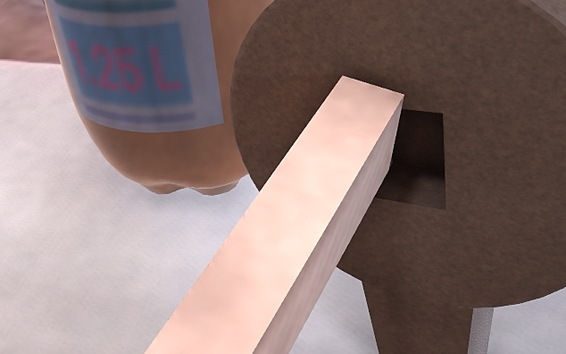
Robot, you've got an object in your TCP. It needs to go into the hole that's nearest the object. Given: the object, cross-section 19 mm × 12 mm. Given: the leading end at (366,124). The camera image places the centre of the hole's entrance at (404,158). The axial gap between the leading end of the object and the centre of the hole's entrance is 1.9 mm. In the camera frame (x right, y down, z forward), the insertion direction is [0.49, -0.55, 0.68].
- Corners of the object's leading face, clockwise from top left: (342,75), (404,94), (388,169), (332,150)
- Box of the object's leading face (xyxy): [332, 75, 404, 169]
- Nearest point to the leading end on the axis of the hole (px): (401,163)
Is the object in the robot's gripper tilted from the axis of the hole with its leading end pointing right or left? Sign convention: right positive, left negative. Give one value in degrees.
-2
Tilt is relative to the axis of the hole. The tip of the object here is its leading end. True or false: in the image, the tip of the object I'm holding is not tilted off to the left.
False
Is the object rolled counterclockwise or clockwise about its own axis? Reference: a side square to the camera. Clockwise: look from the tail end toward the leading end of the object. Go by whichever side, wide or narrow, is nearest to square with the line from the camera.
Counterclockwise
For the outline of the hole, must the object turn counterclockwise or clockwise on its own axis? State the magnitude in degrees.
Counterclockwise, 14 degrees
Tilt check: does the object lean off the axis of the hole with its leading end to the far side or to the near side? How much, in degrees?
Near side, 3 degrees
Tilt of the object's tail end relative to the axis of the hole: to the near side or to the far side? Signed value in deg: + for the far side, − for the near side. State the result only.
3
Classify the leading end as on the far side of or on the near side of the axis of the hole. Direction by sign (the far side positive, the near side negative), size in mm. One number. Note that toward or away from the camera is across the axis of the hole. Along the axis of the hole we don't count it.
-3.8
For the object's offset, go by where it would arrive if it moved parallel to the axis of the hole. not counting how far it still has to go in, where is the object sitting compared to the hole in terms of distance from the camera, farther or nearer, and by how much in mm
nearer, 3.8 mm
